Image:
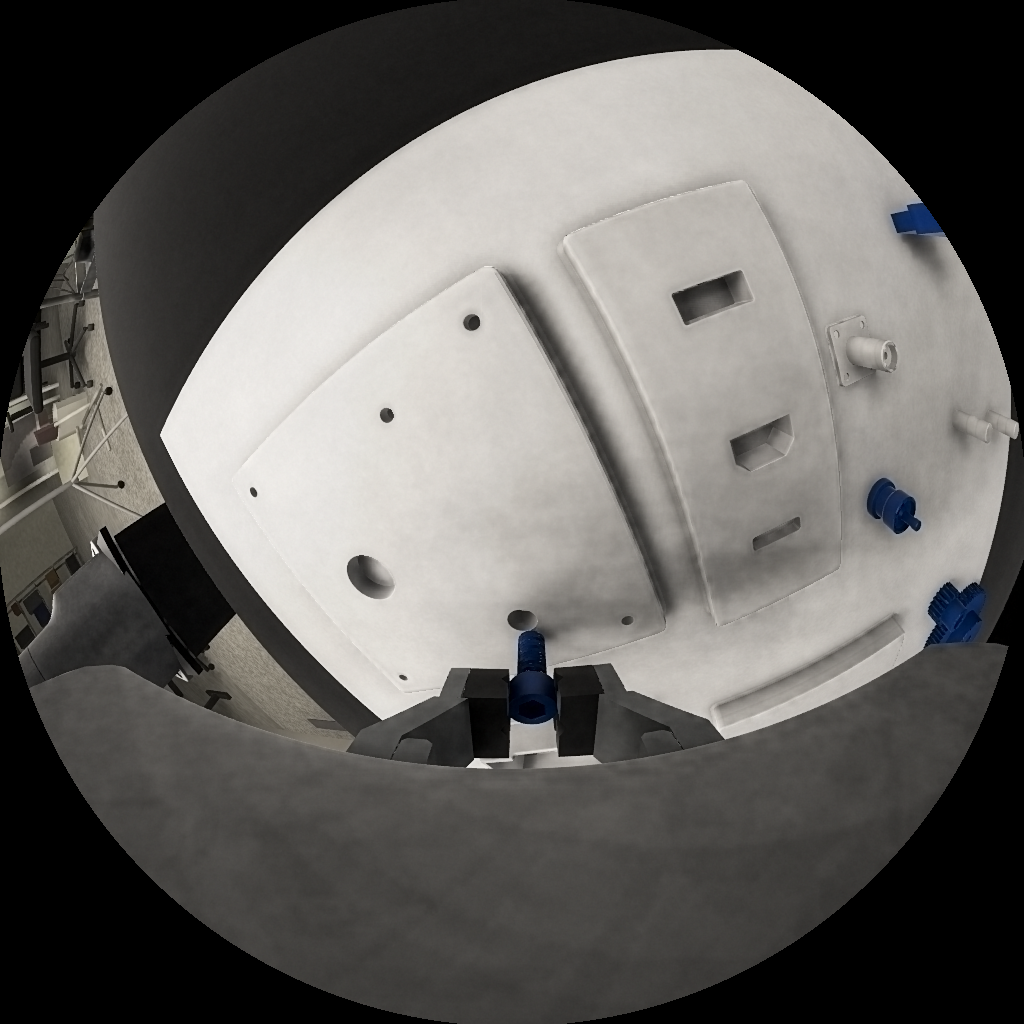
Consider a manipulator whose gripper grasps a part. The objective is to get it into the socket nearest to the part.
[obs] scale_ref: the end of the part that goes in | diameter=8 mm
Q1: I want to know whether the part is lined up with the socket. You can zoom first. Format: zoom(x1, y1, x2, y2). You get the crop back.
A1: zoom(440, 580, 600, 740)
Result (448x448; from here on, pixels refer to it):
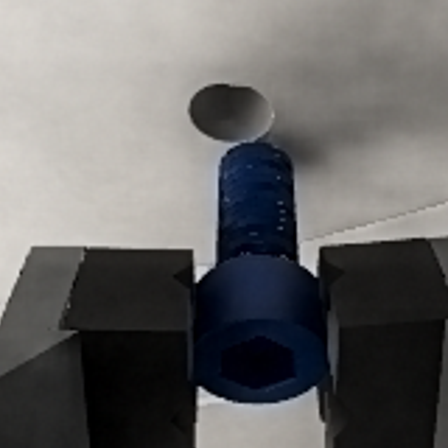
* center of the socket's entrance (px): [230, 114]
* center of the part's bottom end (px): [255, 167]
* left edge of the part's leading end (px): [218, 164]
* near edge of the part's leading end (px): [260, 138]
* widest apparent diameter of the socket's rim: 83 px
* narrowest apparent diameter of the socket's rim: 58 px
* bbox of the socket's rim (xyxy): [189, 84, 271, 143]
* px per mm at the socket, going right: 9.3
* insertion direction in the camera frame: [0.13, -0.44, 0.89]
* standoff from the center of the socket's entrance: 3 mm
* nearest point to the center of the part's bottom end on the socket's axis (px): [228, 131]
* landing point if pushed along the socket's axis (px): [258, 150]

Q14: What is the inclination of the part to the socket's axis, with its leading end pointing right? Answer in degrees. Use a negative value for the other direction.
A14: -5

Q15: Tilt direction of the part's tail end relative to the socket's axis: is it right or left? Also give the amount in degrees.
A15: right, 5°

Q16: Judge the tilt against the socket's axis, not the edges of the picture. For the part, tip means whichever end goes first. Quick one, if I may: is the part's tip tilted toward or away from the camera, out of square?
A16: Away

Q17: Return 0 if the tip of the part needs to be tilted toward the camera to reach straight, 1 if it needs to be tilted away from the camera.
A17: 0

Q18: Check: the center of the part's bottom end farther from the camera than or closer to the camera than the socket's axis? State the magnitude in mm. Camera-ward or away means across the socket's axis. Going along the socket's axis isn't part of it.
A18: farther, 5 mm

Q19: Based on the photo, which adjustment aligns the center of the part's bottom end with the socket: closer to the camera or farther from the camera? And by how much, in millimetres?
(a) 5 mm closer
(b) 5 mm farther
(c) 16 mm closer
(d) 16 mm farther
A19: a
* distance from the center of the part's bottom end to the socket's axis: 6 mm
